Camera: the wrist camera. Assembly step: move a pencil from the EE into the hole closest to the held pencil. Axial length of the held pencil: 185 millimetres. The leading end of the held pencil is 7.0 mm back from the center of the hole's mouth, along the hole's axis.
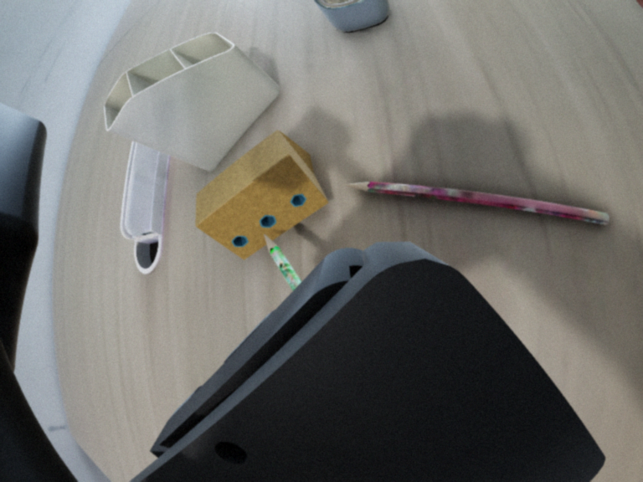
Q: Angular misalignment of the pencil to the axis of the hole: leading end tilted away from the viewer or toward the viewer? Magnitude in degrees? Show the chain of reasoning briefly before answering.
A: Leading end at (264, 234)
30 mm back along its center line: (281, 262)
If it were straight, that would be at (273, 269)
The difference has a component of 3.4 px toward the viewer
At about 1.06 px/mm, that's 3.4 / 1.06 = 3.2 mm
Its tail end leans asin(3.2 / 30) = 6° that way, so its leading end points away from the viewer
Final answer: 6 deg away
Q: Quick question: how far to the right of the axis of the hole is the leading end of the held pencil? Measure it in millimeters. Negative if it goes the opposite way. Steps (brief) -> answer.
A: Leading end at (264, 234), hole at (267, 221)
Gap along the axis ≈ 7.0 mm
Pushed straight in, it lands at (262, 227)
Its miss has a component of 6.2 px to the left
Scale that way ≈ 1.47 px/mm
Offset = 6.2 / 1.47 = 4.2 mm
Final answer: -4.2
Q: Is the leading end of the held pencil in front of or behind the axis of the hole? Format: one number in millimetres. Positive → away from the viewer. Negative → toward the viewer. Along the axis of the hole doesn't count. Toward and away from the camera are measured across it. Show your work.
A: Leading end at (264, 234), hole at (267, 221)
Gap along the axis ≈ 7.0 mm
Pushed straight in, it lands at (262, 227)
Its miss has a component of 4.7 px away from the viewer
Scale that way ≈ 1.09 px/mm
Offset = 4.7 / 1.09 = 4.3 mm
Final answer: 4.3
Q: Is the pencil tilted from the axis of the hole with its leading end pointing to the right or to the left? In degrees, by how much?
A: 12 deg left
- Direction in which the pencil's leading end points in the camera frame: [-0.48, -0.56, 0.68]
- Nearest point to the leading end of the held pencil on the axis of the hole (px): (269, 228)
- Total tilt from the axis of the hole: 13 deg
